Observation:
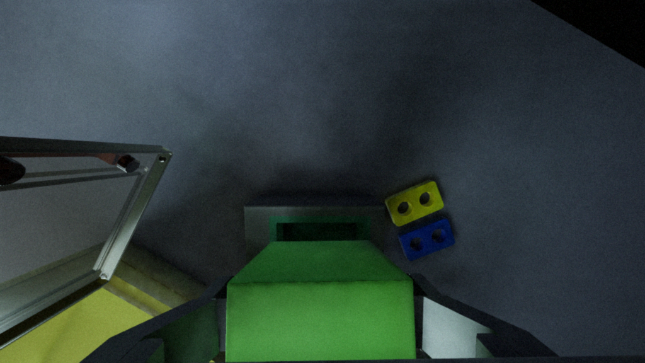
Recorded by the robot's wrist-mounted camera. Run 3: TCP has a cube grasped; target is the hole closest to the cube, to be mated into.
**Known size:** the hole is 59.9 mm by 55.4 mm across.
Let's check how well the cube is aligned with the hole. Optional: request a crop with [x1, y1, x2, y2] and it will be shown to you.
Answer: [150, 103, 410, 363]
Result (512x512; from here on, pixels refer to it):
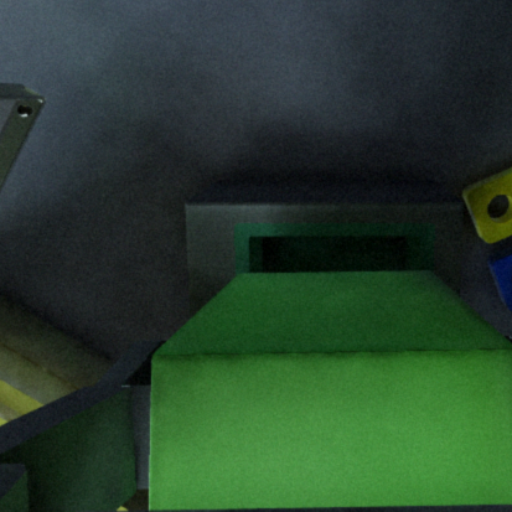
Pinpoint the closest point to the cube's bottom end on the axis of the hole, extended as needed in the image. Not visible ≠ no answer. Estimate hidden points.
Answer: (335, 351)
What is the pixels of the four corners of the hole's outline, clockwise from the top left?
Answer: (248, 236), (420, 235), (416, 382), (252, 383)
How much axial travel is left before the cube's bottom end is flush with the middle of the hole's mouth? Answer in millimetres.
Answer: 24 mm
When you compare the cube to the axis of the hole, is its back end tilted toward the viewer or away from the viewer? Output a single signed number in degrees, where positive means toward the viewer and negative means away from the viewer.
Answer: 11
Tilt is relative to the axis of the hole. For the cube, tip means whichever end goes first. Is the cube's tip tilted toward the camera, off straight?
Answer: No.
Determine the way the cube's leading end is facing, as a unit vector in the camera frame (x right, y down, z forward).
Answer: [-0.01, 0.07, 1.00]
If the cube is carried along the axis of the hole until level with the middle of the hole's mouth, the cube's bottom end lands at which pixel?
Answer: (335, 321)
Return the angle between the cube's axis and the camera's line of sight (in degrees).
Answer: 22°
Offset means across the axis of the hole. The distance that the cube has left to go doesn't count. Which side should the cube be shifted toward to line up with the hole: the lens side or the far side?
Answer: the lens side
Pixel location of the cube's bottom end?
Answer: (335, 363)
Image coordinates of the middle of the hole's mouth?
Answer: (334, 311)
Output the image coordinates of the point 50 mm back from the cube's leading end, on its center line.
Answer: (337, 480)
